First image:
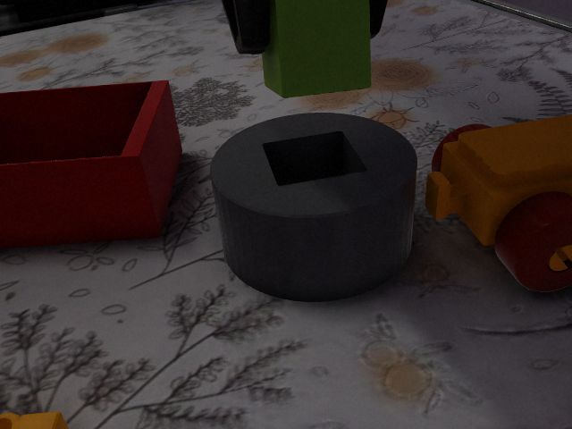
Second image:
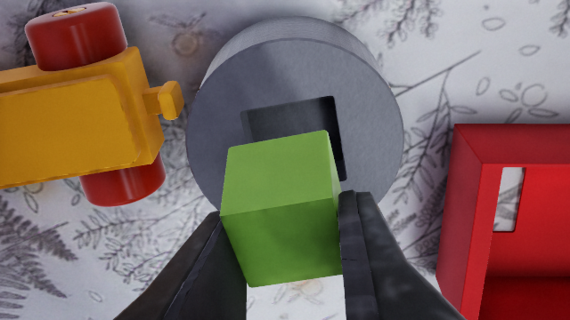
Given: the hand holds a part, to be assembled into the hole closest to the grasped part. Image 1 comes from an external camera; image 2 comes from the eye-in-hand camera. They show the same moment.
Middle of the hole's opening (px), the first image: [312, 156]
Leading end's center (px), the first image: [315, 87]
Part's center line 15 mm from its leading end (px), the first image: [312, 32]
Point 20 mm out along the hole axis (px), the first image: [309, 96]
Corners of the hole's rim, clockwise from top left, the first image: [261, 143], [341, 130], [368, 170], [277, 186]
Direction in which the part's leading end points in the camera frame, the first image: [0.08, 0.93, 0.36]
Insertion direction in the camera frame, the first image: [0.07, 0.81, 0.58]
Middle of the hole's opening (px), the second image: [294, 146]
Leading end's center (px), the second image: [288, 175]
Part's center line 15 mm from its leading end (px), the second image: [288, 215]
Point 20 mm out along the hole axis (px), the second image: [295, 176]
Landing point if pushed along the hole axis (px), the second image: [288, 140]
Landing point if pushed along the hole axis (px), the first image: [318, 159]
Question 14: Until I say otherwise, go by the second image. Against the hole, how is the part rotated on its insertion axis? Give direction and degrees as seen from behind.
Anticlockwise 2°
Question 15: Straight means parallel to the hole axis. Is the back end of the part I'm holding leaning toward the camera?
No.
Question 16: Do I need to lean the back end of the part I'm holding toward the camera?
Yes.
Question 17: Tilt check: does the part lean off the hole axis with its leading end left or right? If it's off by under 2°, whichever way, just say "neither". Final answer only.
neither
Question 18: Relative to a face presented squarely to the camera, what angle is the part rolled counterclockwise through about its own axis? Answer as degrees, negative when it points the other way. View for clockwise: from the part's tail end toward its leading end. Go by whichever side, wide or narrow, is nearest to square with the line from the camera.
13
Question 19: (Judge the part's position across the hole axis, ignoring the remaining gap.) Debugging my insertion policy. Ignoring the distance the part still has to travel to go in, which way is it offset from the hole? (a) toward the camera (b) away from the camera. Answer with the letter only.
a
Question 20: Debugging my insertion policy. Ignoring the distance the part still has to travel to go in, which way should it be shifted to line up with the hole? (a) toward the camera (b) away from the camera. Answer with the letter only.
b
